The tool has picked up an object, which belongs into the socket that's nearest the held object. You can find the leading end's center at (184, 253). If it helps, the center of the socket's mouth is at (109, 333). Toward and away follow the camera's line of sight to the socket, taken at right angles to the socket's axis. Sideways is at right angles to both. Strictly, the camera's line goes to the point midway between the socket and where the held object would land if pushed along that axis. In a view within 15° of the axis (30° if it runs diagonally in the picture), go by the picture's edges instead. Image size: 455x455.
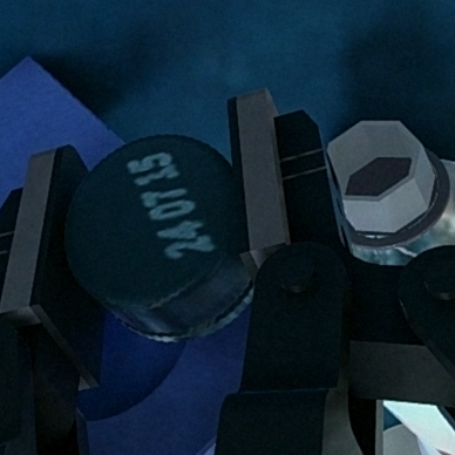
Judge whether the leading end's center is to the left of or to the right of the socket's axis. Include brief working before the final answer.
Leading end at (184, 253), socket at (109, 333)
Gap along the axis ≈ 13.1 mm
Pushed straight in, it lands at (215, 290)
Its miss has a component of 106.0 px to the right
Scale that way ≈ 5.5 px/mm
Offset = 106.0 / 5.5 = 19.3 mm
=> right
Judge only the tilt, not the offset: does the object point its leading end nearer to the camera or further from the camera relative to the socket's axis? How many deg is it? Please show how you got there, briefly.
Leading end at (184, 253)
10 mm back along its center line: (165, 232)
If it were straight, that would be at (157, 221)
The difference has a component of 10.9 px nearer to the camera
At about 4.35 px/mm, that's 10.9 / 4.35 = 2.5 mm
Its rear end leans asin(2.5 / 10) = 14° that way, so its leading end points further from the camera
=> 14° further
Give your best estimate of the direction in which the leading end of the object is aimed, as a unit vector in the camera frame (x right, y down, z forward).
[0.30, 0.47, 0.83]
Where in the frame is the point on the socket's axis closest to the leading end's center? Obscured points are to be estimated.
(73, 298)
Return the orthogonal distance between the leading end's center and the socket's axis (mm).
21.9
